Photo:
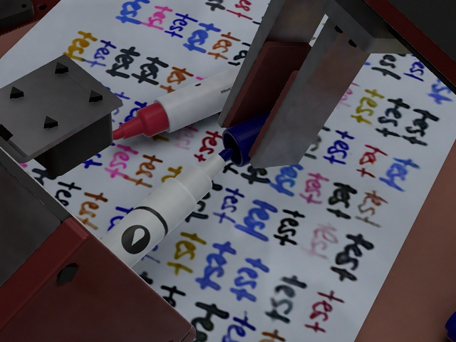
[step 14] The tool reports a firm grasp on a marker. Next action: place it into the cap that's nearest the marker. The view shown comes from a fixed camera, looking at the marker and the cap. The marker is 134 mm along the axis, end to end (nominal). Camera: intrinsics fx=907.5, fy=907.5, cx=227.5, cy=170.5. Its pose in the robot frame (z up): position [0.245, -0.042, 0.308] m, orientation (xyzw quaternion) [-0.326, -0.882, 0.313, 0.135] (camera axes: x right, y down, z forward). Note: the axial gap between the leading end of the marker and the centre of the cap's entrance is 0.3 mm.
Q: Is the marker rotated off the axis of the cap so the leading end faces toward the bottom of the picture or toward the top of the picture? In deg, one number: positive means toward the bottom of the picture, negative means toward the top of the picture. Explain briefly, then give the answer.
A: Leading end at [232, 148]
50 mm back along its center line: [139, 231]
If it were straight, that would be at [119, 198]
The difference has a component of 38.5 px toward the bottom of the picture
At about 2.65 px/mm, that's 38.5 / 2.65 = 14.5 mm
Its back end leans asin(14.5 / 50) = 17° that way, so its leading end points toward the top of the picture
Answer: -17

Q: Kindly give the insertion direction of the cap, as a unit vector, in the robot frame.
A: [-0.99, 0.17, 0.01]

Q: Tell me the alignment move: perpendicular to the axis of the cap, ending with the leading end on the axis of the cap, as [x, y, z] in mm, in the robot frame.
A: [-0.1, -0.6, -1.0]

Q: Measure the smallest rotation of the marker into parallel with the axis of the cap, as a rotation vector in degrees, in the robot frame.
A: [-2, -11, -13]

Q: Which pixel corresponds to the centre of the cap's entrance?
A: [232, 148]

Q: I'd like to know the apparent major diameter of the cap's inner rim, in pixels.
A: 34 px

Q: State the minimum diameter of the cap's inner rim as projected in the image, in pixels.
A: 12 px

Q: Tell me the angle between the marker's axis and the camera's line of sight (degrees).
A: 71°

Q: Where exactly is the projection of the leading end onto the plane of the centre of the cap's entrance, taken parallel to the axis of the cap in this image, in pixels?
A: [233, 148]

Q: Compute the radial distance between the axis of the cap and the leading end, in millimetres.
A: 1.2 mm
